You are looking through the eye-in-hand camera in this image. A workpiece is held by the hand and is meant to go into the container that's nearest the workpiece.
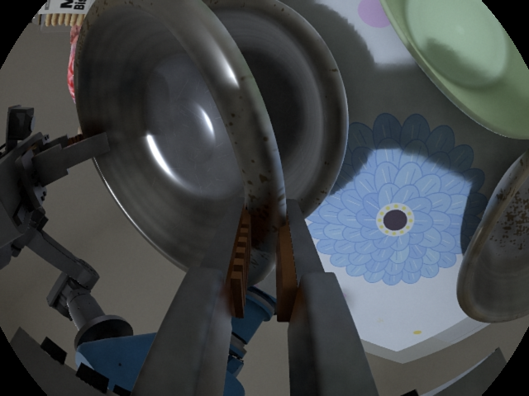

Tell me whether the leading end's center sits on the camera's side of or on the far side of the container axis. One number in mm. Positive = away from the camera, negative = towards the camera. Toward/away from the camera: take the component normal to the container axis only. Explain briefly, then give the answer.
Leading end at (189, 132), container at (204, 125)
Gap along the axis ≈ 7.8 mm
Pushed straight in, it lands at (197, 129)
Its miss has a component of 7.5 px away from the camera
Scale that way ≈ 0.94 px/mm
Offset = 7.5 / 0.94 = 8.0 mm
Final answer: 8.0

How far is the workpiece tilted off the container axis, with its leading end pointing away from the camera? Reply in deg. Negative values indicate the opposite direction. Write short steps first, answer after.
If it were straight, the workpiece would be seen about 52° from end-on
It's seen about 53° from end-on
Its tail end leans 53 - 52 = 1° away from the camera, so its leading end points towards the camera
Final answer: -1

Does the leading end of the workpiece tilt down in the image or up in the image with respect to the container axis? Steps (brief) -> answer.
Leading end at (189, 132)
50 mm back along its center line: (128, 165)
If it were straight, that would be at (126, 159)
The difference has a component of 6.6 px down in the image
At about 1.75 px/mm, that's 6.6 / 1.75 = 3.8 mm
Its tail end leans asin(3.8 / 50) = 4° that way, so its leading end points up in the image
Final answer: up
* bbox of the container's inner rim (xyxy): [143, 5, 327, 225]
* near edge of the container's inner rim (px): (324, 95)
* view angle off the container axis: 47°
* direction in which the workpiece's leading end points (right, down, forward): [0.48, -0.55, 0.68]
